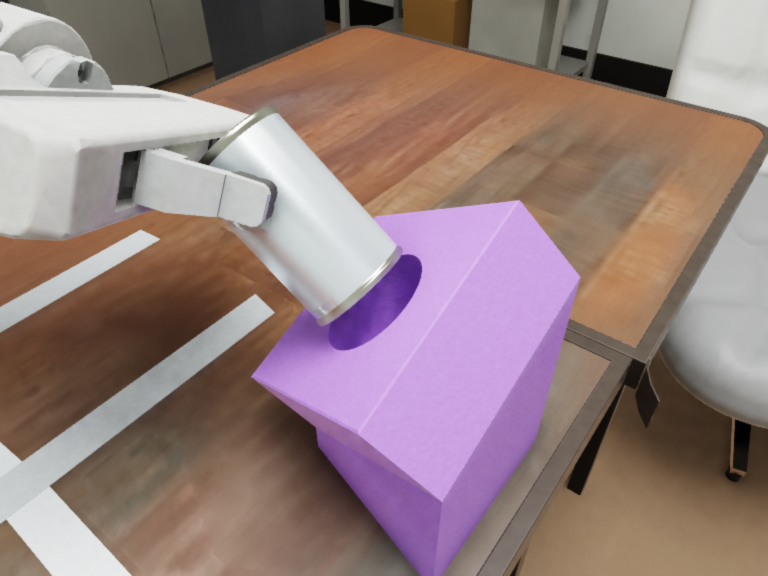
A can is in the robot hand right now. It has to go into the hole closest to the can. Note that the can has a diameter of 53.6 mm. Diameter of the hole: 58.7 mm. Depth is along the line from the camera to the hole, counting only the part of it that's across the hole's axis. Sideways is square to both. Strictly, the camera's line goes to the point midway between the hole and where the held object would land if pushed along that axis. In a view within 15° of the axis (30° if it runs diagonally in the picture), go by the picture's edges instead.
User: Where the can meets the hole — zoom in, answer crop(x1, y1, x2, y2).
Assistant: crop(210, 50, 500, 340)
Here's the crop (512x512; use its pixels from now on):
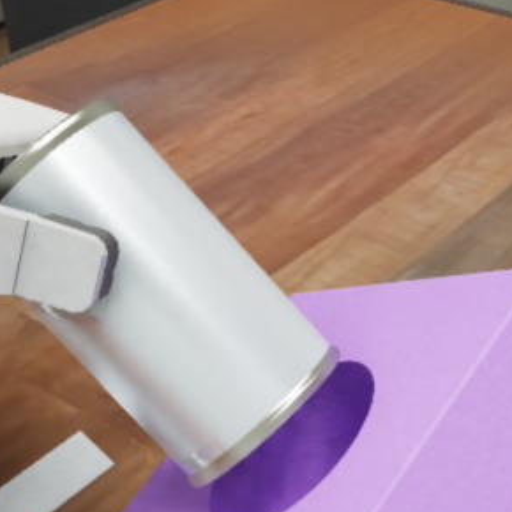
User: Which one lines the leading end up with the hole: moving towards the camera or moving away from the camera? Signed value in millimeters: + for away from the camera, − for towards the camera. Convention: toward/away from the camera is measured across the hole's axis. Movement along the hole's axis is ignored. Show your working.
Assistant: Leading end at (268, 419), hole at (288, 442)
Gap along the axis ≈ 7.9 mm
Pushed straight in, it lands at (287, 438)
Its miss has a component of 4.0 px away from the camera
Scale that way ≈ 1.55 px/mm
Offset = 4.0 / 1.55 = 2.6 mm
Final answer: -2.6
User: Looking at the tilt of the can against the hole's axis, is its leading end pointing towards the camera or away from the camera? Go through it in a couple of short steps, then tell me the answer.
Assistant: If it were straight, the can would be seen about 67° from end-on
It's seen about 83° from end-on
Its tail end leans 83 - 67 = 16° away from the camera, so its leading end points towards the camera
Final answer: towards
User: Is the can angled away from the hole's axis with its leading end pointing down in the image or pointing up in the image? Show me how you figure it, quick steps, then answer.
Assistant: Leading end at (268, 419)
50 mm back along its center line: (140, 281)
If it were straight, that would be at (135, 292)
The difference has a component of 11.2 px up in the image
At about 3.9 px/mm, that's 11.2 / 3.9 = 2.9 mm
Its tail end leans asin(2.9 / 50) = 3° that way, so its leading end points down in the image
Final answer: down
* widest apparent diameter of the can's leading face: 200 px
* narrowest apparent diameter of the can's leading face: 24 px
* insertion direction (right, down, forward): [0.65, 0.64, 0.42]
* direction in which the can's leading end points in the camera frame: [0.67, 0.73, 0.15]
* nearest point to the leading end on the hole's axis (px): (269, 424)
